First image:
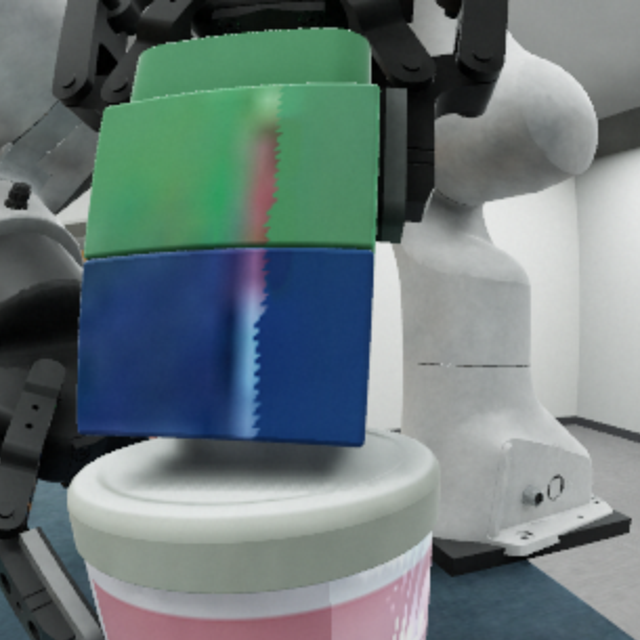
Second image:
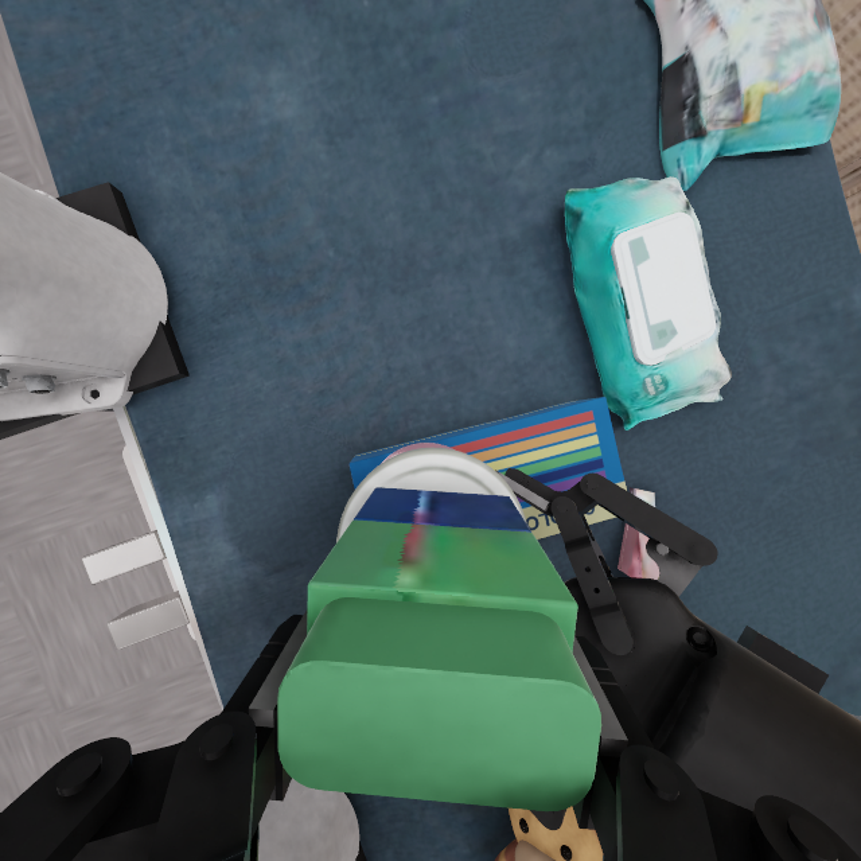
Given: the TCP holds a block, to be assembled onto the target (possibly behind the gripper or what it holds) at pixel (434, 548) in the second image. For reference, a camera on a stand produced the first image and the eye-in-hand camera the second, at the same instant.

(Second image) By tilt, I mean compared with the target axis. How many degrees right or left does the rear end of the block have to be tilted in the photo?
6° right.
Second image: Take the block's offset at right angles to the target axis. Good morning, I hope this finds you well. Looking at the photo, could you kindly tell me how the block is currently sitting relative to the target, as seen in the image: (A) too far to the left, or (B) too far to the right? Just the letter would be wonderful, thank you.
B
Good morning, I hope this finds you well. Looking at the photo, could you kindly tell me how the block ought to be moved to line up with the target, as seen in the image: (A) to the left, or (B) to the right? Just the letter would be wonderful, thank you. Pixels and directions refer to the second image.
A
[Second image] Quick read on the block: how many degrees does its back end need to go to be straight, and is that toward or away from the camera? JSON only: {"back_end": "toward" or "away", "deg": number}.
{"back_end": "toward", "deg": 5}
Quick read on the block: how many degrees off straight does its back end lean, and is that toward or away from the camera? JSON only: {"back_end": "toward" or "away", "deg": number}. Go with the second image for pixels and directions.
{"back_end": "away", "deg": 5}
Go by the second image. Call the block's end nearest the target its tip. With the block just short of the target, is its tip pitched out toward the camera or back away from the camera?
Out toward the camera
